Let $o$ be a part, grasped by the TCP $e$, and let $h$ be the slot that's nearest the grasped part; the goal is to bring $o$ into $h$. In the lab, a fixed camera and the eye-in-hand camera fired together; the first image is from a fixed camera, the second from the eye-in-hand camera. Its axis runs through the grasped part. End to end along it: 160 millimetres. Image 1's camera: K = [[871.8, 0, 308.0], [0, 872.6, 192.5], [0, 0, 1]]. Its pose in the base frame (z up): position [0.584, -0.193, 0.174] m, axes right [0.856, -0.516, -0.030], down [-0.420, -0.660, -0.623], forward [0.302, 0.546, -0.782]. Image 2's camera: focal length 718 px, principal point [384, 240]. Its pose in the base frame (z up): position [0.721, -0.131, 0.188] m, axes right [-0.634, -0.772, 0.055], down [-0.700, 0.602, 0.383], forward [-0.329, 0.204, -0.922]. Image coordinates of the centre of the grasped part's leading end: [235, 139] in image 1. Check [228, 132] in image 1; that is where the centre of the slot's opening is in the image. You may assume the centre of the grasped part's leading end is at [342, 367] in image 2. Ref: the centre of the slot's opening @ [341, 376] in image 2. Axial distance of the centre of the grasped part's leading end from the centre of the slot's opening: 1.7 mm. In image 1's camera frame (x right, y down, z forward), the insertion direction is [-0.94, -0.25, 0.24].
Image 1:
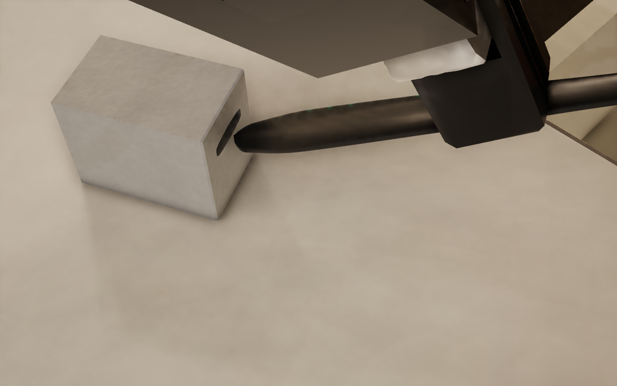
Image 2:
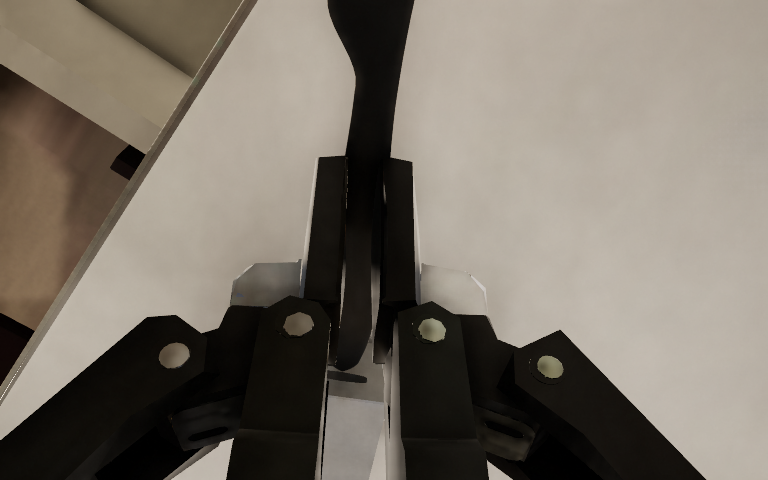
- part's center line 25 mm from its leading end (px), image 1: [329, 126]
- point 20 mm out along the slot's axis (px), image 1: [307, 152]
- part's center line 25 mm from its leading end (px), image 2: [348, 309]
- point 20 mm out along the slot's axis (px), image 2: [355, 312]
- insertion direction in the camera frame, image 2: [-0.21, 0.91, 0.37]
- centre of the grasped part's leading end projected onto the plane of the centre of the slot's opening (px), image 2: [341, 372]
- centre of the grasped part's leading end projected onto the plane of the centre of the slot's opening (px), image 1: [229, 138]
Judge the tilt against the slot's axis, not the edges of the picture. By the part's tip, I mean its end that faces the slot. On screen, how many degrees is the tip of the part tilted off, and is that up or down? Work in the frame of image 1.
19.2°, down
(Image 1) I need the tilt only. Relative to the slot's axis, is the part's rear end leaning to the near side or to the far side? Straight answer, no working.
near side
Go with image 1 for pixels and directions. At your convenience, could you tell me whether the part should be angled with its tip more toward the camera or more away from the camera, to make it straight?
Toward
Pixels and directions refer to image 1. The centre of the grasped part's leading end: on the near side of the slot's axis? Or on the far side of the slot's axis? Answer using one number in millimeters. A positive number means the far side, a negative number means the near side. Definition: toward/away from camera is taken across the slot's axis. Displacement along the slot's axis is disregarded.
1.4
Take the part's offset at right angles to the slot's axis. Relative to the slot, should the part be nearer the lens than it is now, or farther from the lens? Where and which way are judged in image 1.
Nearer
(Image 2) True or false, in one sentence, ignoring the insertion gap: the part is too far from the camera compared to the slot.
True, it is too far from the camera.
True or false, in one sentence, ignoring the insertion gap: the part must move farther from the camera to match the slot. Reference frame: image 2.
False, it must not move farther from the camera.
